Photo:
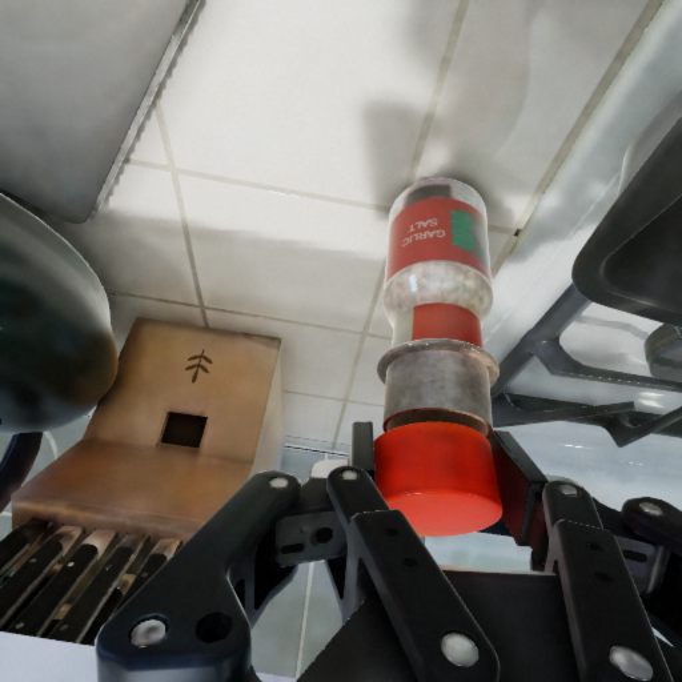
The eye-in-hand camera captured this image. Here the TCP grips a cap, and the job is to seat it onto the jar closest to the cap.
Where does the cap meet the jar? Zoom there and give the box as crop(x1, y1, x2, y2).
crop(340, 360, 550, 570)
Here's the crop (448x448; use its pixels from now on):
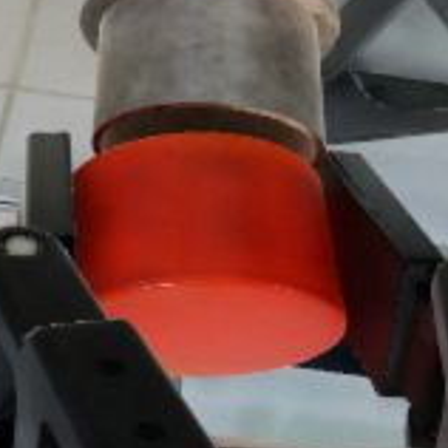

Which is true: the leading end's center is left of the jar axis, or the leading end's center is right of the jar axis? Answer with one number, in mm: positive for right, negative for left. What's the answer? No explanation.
-3

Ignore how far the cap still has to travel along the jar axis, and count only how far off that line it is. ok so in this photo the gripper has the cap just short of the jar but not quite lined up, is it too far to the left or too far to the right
too far to the left

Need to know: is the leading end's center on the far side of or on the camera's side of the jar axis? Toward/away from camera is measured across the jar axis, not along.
far side

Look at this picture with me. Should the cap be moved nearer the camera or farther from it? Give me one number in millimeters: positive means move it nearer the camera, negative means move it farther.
+8 mm

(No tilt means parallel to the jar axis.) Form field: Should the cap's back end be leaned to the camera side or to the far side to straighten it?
The back end should be leaned 6° to the far side.

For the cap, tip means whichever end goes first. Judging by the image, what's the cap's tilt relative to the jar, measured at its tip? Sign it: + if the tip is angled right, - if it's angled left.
-5°

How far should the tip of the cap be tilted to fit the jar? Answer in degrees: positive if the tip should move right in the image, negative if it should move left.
+5°

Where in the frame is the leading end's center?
(190, 194)

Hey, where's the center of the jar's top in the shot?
(205, 151)

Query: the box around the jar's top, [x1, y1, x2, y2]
[91, 102, 325, 192]

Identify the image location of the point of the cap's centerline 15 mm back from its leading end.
(198, 281)

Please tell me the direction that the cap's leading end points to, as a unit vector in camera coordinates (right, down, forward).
[0.04, -0.77, 0.64]

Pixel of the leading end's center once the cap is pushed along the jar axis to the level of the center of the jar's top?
(190, 168)

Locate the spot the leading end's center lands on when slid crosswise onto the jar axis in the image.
(205, 178)

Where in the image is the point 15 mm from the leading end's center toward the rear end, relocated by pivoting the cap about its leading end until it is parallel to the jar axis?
(189, 284)
